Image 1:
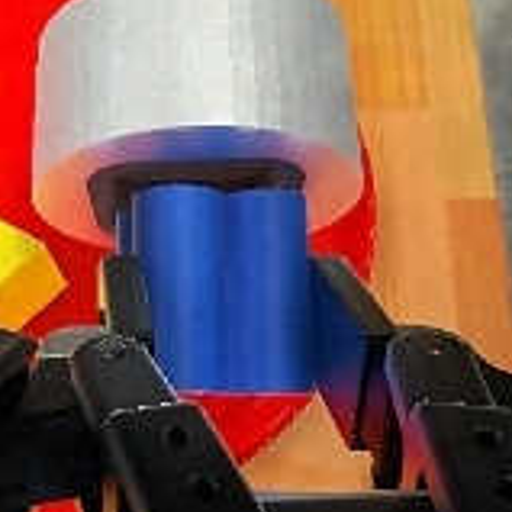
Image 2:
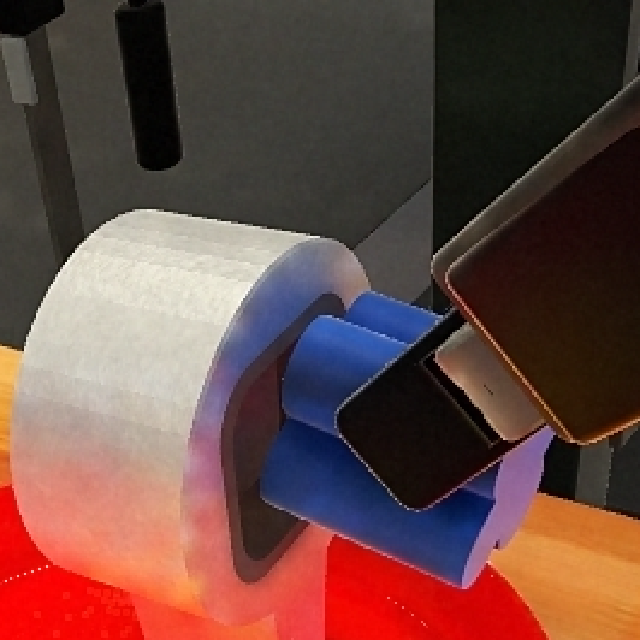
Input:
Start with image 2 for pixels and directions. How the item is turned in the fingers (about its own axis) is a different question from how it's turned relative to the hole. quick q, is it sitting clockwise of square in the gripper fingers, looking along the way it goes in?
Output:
yes
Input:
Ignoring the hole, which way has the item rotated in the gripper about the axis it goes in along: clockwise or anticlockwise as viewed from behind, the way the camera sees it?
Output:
clockwise
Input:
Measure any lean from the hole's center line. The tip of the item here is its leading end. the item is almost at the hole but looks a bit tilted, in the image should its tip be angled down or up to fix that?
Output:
its tip should be angled down.
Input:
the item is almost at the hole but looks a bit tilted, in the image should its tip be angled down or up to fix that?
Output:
its tip should be angled down.
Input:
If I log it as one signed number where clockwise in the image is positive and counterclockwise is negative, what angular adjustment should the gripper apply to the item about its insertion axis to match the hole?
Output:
-15.1°
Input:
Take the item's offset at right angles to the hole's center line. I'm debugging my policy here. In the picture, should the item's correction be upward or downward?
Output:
Downward
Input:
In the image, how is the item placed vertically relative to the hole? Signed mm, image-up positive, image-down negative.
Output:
+8.8 mm
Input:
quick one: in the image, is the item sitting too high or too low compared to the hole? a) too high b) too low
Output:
a
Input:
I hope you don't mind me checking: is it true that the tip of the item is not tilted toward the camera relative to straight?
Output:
No
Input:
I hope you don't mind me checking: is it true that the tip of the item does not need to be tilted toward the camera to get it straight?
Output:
Yes
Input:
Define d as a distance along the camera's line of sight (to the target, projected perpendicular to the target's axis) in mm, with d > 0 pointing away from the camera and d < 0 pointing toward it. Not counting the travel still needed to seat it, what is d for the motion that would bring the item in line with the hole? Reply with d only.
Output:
3.7
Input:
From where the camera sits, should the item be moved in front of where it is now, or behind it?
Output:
behind
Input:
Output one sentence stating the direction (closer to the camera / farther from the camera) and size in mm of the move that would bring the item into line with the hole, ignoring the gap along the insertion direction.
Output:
Move it 3.7 mm farther from the camera.
